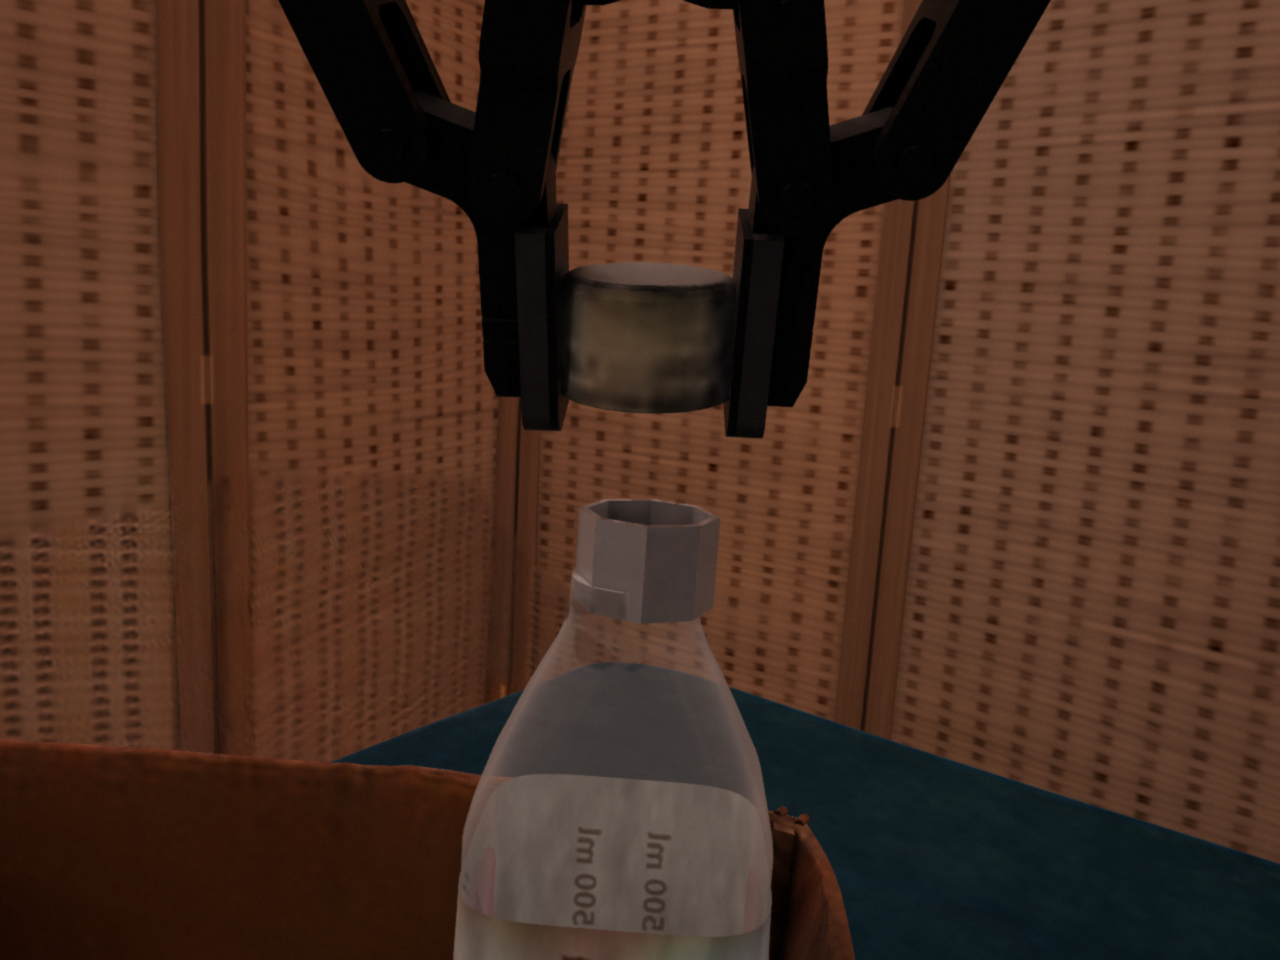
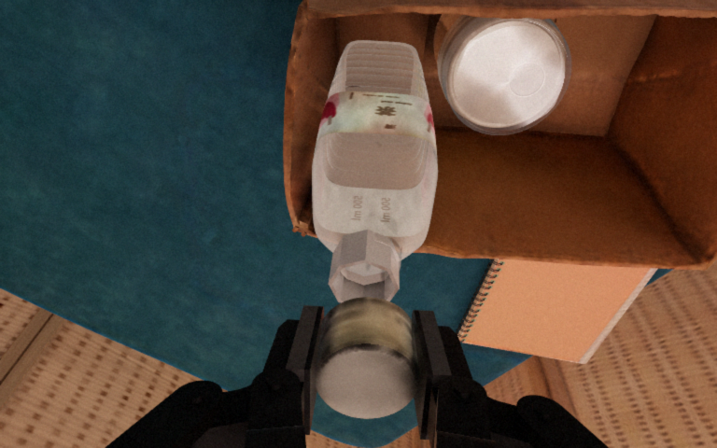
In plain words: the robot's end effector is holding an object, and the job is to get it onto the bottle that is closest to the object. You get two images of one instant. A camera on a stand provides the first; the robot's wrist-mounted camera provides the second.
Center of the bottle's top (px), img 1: x=649, y=511
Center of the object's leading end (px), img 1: x=645, y=389
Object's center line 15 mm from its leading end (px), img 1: x=648, y=308
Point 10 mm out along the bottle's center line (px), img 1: x=652, y=459
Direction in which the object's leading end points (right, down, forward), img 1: [-0.03, 0.94, 0.34]
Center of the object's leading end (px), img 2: x=367, y=336
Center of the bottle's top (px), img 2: x=363, y=286
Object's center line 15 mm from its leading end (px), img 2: x=366, y=368
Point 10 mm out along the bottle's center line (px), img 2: x=362, y=306
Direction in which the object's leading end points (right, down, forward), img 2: [0.02, -0.46, 0.89]
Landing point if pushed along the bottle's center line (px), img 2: x=369, y=287
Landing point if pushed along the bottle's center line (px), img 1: x=638, y=510
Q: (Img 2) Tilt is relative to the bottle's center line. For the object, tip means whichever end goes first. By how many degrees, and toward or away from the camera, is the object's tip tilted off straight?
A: 10 degrees, away from the camera.
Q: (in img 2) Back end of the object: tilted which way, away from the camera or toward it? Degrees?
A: Toward the camera, 10°
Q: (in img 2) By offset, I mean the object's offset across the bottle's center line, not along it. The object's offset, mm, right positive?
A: 2.1 mm
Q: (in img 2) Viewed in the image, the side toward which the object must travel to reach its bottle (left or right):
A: Left
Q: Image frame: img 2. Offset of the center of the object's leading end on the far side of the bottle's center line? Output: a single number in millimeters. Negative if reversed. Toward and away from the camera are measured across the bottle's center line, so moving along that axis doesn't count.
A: 0.5
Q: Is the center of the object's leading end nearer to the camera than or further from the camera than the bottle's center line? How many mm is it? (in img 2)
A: 0.5 mm further
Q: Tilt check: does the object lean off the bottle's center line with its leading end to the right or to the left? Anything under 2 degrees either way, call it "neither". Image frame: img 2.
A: neither
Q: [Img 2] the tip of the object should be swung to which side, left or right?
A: right
